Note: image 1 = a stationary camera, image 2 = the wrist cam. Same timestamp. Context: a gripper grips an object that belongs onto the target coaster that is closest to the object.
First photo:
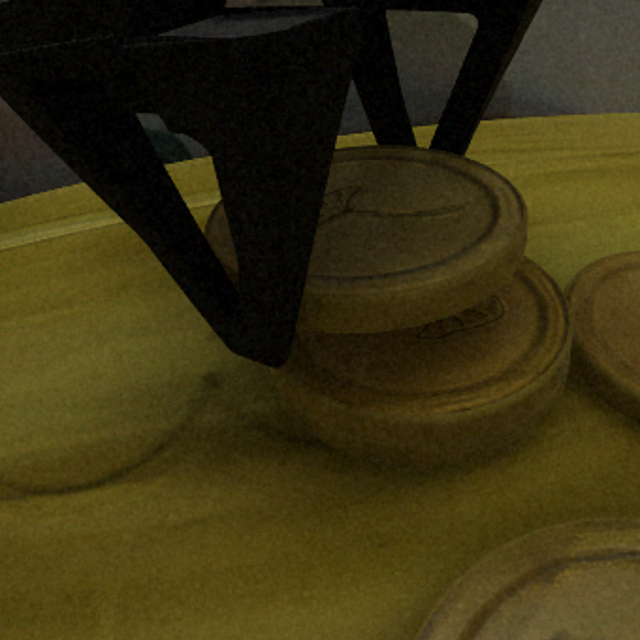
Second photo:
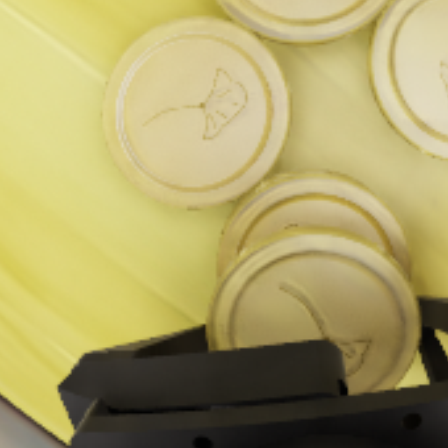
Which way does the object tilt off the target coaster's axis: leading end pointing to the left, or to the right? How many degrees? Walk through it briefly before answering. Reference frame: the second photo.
Leading end at (313, 325)
10 mm back along its center line: (314, 338)
If it were straight, that would be at (313, 338)
The difference has a component of 0.4 px to the right
At about 2.78 px/mm, that's 0.4 / 2.78 = 0.1 mm
Its tail end leans asin(0.1 / 10) = 1° that way, so its leading end points to the left
Answer: Left, 1°

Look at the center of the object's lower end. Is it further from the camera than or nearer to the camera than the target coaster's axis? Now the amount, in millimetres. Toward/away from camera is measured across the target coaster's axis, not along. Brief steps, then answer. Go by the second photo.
The second photo: leading end at (313, 325), target coaster at (314, 274)
The first photo: leading end at (366, 234), target coaster at (417, 302)
Let g be the gap along the axis, d the offset away from the second photo's camera, and s the offset to the right in the second photo
s ≈ -0.4 mm
In the second photo it looks 19.5 mm out along the axis: 0.34 g + 0.94 d = 19.5
In the first photo it looks 17.1 mm out along the axis: 0.81 g + 0.32 d - 0.5 s = 17.1
Solving: g = 14.8 mm, d = 15.4 mm
Answer: Further, 15.4 mm
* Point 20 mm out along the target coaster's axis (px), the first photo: (417, 233)
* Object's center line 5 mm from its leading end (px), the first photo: (365, 217)
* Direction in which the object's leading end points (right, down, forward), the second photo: [0.00, -0.34, 0.94]
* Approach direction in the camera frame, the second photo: [0.01, -0.33, 0.94]
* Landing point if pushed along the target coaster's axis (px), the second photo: (313, 310)
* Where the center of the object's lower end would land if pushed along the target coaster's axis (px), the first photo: (369, 283)
